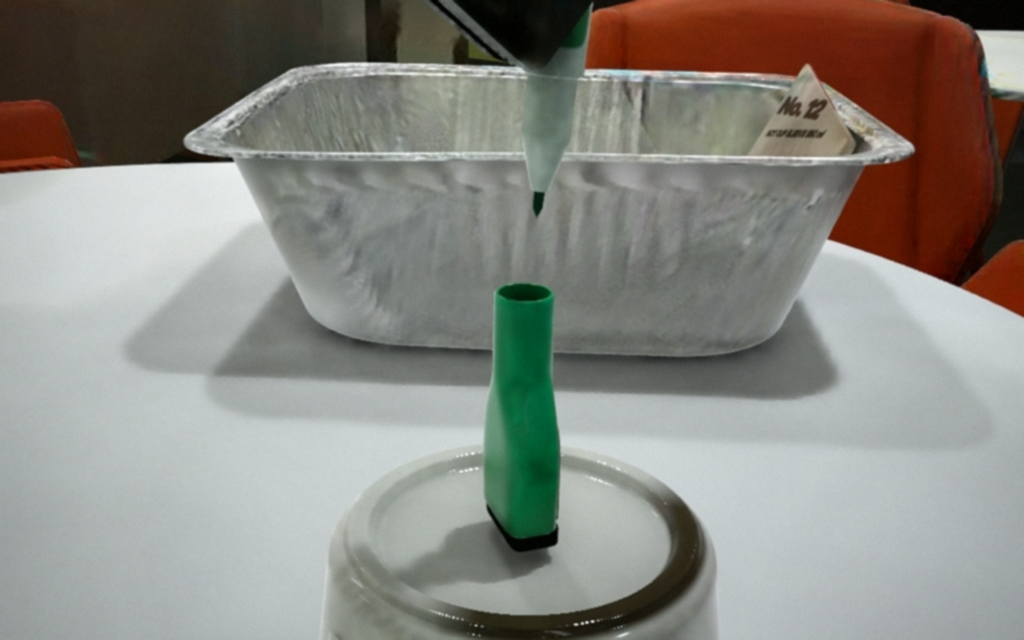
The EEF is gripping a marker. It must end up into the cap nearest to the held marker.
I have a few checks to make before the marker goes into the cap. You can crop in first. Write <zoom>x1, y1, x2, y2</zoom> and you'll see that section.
<zoom>380, 30, 700, 350</zoom>
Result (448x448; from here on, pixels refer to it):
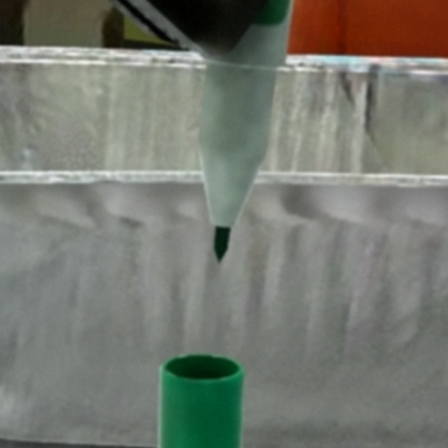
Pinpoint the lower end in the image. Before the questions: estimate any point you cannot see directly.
(218, 264)
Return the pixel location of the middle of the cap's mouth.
(202, 367)
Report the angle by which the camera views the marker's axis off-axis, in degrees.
77 degrees
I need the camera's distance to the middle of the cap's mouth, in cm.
19.8 cm
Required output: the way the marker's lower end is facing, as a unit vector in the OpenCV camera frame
[-0.11, 0.94, 0.31]
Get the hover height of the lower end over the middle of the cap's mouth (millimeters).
13 mm
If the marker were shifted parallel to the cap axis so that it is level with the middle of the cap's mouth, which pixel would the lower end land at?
(215, 365)
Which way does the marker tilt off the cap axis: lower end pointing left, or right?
left
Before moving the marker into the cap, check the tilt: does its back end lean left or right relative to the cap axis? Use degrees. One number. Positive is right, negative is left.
+5
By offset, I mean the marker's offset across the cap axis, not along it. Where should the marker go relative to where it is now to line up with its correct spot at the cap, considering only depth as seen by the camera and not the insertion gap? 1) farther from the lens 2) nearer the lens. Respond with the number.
2
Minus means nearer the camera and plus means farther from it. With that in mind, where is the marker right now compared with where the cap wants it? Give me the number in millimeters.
+1 mm
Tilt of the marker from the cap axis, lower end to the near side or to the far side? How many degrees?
near side, 3 degrees
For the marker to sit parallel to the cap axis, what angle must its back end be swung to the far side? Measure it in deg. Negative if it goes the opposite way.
-3
